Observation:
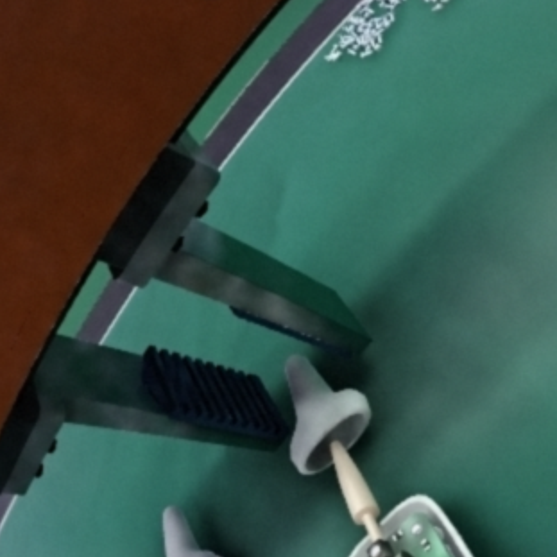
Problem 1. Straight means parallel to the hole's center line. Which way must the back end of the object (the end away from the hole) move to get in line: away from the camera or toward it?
Away from the camera

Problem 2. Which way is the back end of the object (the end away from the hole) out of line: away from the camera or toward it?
Toward it

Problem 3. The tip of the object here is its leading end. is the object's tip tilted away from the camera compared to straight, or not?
yes
